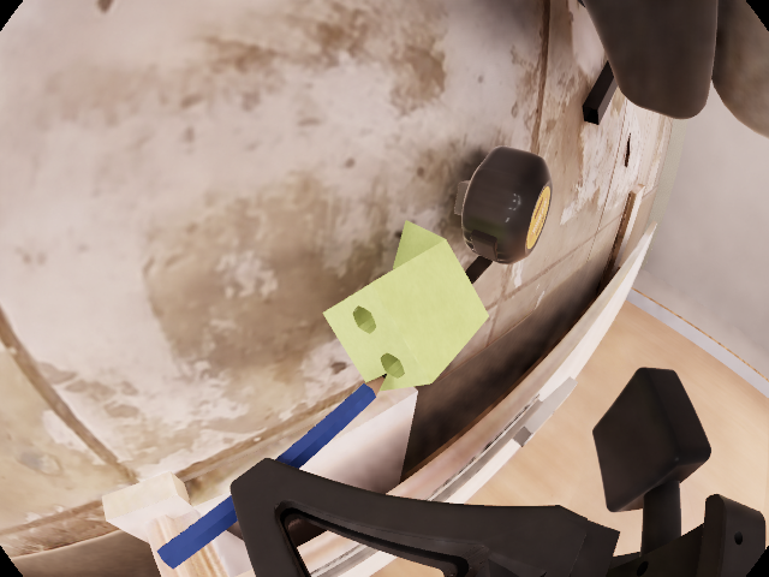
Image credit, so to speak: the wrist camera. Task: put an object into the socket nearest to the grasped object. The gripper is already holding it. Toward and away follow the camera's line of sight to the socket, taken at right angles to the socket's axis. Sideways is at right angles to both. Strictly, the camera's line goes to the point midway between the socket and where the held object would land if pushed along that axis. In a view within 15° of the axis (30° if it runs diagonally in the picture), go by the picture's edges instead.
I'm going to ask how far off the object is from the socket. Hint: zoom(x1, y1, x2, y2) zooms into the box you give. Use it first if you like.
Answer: zoom(300, 310, 430, 440)
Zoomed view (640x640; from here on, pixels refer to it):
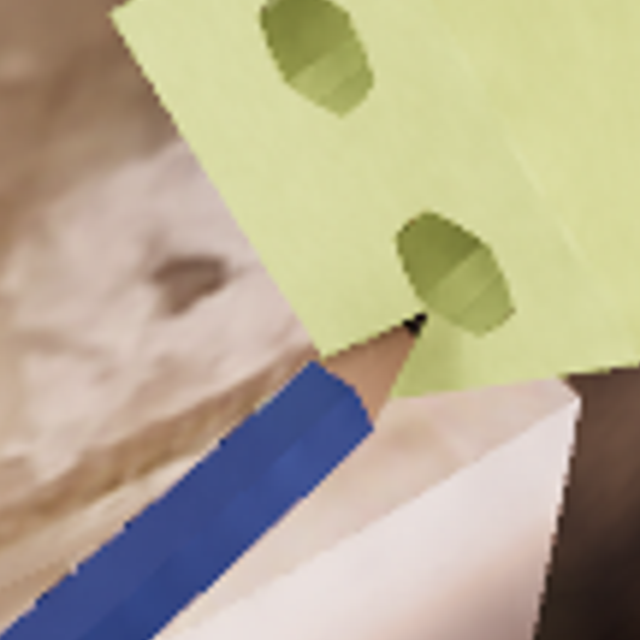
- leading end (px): (428, 312)
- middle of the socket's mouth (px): (453, 274)
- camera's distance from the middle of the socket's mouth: 11.4 cm
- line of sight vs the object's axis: 56°
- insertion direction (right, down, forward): [0.62, -0.39, 0.68]
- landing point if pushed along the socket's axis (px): (445, 297)
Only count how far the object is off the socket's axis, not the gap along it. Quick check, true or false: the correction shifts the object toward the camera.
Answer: True
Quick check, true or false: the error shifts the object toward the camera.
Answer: False
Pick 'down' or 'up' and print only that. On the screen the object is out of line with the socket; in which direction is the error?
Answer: down
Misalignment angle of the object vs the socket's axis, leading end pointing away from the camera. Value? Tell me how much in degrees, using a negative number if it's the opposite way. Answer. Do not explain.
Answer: 0
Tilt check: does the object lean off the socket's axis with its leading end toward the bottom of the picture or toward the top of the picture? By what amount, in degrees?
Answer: 2° up
